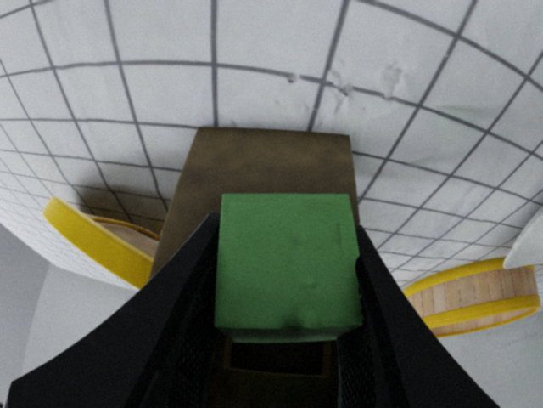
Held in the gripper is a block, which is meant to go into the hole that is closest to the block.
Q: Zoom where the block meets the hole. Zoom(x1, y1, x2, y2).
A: zoom(110, 128, 390, 408)
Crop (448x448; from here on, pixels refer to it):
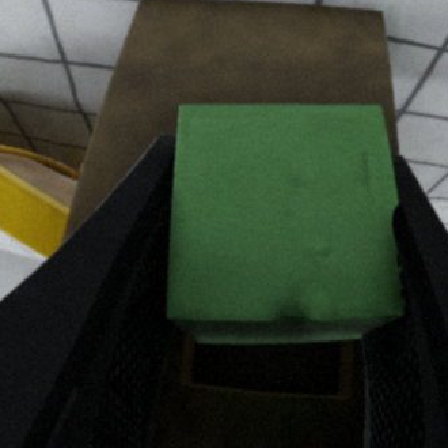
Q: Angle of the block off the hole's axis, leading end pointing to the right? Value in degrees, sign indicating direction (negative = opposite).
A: -0.6
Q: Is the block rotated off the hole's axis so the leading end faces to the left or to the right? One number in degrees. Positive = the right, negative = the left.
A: -0.6
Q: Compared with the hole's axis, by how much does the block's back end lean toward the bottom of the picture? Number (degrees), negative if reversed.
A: -1.1
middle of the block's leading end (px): (278, 261)
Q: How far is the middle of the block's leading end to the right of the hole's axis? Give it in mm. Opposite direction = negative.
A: +1.6
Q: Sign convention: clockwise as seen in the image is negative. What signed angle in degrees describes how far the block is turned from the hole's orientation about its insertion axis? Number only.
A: 6.0
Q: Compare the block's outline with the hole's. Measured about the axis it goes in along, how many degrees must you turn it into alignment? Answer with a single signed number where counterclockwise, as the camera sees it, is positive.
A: -6.0 degrees
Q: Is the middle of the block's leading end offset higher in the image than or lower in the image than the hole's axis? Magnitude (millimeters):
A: higher, 10.3 mm
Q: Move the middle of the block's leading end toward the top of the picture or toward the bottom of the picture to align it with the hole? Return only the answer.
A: down
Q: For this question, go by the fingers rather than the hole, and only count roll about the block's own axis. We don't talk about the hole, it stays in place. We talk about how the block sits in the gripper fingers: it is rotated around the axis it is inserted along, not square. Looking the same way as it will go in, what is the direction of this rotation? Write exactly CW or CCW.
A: CCW
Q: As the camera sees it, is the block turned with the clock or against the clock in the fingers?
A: against
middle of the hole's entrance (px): (271, 309)
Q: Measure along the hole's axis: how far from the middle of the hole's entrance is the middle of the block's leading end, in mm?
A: Hard to tell from nearly end-on: probably 0 to 5 mm. A look from the side would settle it.
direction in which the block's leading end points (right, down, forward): [0.00, 0.56, 0.83]
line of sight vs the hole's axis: 8.4 deg
